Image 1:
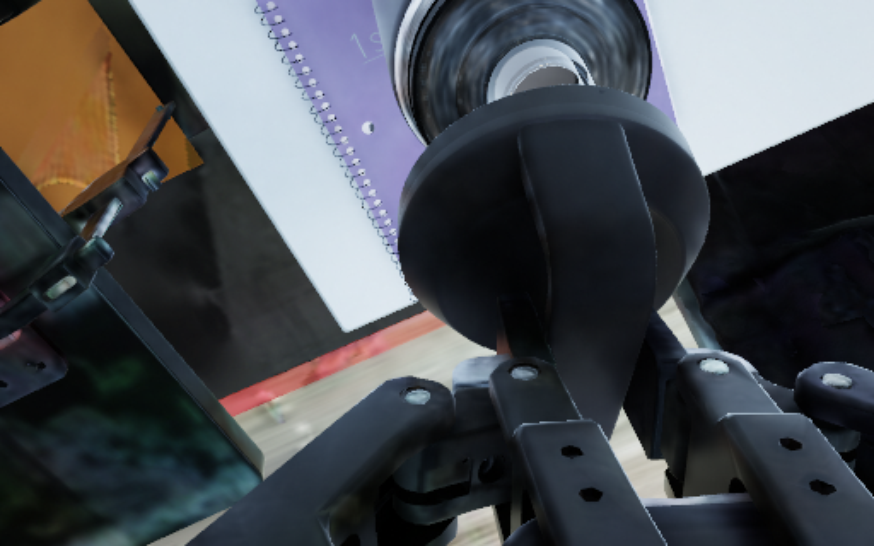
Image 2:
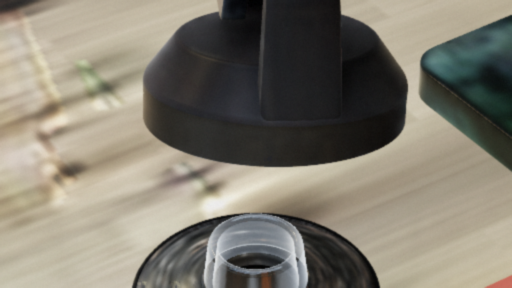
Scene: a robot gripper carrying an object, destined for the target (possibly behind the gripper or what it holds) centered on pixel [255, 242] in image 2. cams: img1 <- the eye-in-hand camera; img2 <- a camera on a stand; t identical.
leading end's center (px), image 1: (545, 212)
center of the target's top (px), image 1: (550, 106)
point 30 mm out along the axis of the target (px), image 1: (580, 145)
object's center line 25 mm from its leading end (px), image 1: (561, 282)
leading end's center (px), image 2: (274, 116)
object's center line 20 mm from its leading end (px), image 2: (275, 51)
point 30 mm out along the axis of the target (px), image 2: (254, 161)
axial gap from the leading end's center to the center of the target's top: 32.8 mm
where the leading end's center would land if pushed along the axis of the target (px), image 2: (274, 203)
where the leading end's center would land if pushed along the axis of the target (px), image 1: (518, 162)

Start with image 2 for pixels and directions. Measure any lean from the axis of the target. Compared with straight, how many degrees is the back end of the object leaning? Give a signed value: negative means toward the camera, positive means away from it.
+15°

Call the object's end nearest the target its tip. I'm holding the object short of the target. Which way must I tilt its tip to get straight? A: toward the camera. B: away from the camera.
B

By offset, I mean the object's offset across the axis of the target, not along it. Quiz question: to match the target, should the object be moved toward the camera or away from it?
Toward it

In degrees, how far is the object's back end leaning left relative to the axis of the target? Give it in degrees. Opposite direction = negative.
-1
